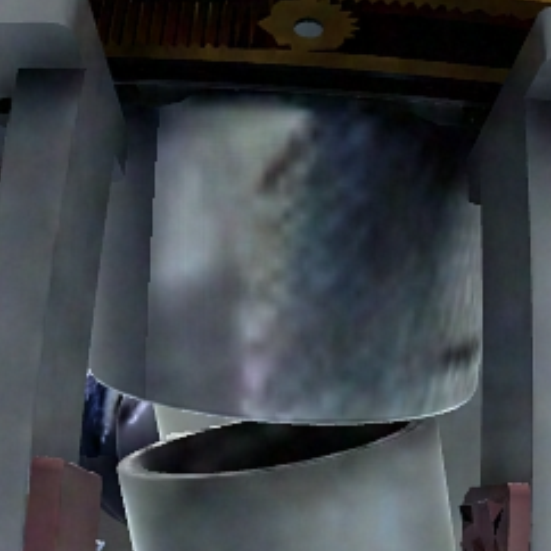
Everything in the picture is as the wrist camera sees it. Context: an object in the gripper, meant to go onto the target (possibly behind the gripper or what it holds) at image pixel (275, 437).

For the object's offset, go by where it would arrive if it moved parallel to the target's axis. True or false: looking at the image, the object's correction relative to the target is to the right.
False

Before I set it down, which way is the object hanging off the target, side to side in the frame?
Right

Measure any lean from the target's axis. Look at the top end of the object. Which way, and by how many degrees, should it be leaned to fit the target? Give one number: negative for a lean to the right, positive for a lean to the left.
+13°

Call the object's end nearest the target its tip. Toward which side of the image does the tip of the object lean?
Left

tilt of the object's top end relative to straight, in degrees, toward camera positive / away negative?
+7°

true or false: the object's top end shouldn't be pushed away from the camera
false

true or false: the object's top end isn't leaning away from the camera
true
